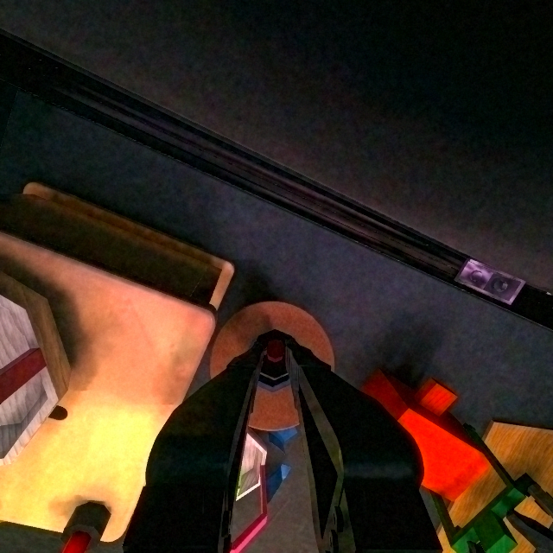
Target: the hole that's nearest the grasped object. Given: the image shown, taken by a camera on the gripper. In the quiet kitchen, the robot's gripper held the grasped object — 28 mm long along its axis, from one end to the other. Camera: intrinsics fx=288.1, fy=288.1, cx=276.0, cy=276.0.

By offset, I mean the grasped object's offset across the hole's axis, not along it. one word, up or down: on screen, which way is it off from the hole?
up
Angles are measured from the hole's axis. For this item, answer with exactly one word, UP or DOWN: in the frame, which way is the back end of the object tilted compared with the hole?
UP
